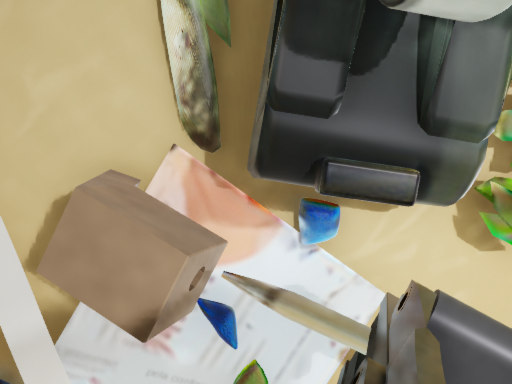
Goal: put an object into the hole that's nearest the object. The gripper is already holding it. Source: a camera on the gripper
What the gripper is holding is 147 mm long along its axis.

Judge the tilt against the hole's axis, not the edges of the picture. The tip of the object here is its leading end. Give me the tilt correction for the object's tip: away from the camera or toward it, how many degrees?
Away from the camera, 12°

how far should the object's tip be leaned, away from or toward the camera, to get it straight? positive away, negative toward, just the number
+12°
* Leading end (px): x=222, y=273
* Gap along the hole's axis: 8 mm

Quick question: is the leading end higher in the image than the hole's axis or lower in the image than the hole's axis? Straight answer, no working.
Higher

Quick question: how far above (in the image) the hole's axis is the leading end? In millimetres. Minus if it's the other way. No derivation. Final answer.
5

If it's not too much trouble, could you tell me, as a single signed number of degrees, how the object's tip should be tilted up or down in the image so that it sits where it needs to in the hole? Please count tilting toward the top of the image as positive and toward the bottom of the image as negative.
+6°

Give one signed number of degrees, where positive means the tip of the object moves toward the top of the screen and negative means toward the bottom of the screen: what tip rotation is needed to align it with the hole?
6
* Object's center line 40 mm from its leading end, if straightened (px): x=337, y=343
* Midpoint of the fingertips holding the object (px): x=395, y=355
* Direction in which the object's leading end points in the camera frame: [-0.90, -0.43, -0.02]
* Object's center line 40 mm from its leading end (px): x=339, y=327

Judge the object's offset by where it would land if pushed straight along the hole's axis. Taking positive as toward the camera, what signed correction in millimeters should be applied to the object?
-7 mm

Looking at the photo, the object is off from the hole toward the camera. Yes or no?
Yes
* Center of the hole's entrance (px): x=197, y=278
